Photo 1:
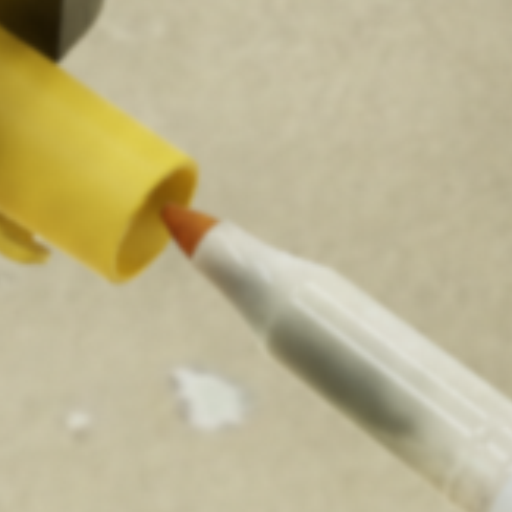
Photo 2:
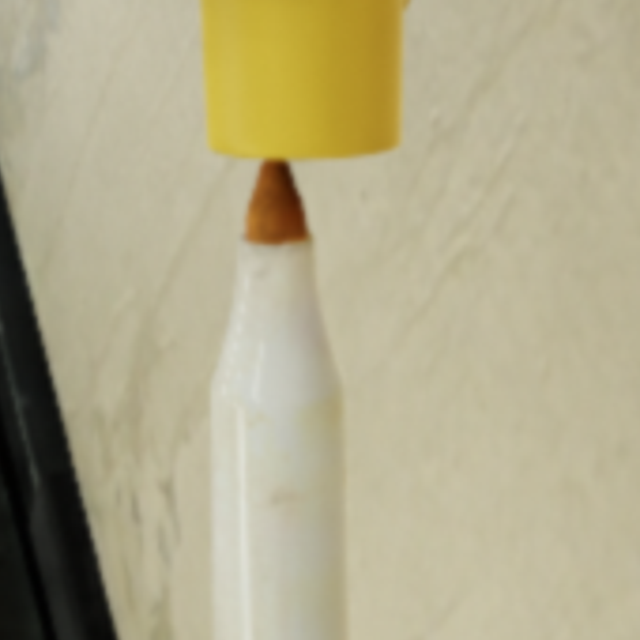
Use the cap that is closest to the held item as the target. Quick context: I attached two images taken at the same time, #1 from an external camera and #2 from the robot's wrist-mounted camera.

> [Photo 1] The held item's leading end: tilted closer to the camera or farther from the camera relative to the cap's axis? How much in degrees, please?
2.2 degrees farther
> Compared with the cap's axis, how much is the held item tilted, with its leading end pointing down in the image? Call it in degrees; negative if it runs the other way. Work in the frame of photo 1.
-3.5
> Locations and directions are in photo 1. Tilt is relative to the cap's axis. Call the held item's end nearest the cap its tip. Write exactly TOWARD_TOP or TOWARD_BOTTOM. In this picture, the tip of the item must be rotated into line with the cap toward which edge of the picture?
TOWARD_BOTTOM
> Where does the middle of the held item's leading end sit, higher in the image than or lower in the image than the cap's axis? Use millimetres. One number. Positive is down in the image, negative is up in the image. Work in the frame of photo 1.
-1
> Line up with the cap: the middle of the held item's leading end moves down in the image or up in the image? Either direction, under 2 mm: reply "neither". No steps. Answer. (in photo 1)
neither
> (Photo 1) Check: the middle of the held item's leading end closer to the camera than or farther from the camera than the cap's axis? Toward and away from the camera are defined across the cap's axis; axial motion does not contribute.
Closer
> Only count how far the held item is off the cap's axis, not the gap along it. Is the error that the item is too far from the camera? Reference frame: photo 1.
No
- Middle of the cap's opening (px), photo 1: (154, 222)
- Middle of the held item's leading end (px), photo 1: (163, 208)
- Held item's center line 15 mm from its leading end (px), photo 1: (318, 327)
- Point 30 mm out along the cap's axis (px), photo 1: (485, 444)
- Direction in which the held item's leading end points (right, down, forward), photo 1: [-0.74, -0.57, 0.35]
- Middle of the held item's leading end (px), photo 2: (275, 155)
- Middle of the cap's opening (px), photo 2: (304, 145)
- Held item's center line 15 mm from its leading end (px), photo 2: (279, 413)
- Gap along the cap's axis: 0 mm
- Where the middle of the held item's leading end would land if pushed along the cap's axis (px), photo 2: (275, 148)
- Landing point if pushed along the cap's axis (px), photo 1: (159, 205)
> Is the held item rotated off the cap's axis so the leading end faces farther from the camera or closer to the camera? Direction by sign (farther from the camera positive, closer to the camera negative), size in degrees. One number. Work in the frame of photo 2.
-4.1
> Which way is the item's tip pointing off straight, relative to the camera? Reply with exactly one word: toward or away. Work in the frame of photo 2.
toward
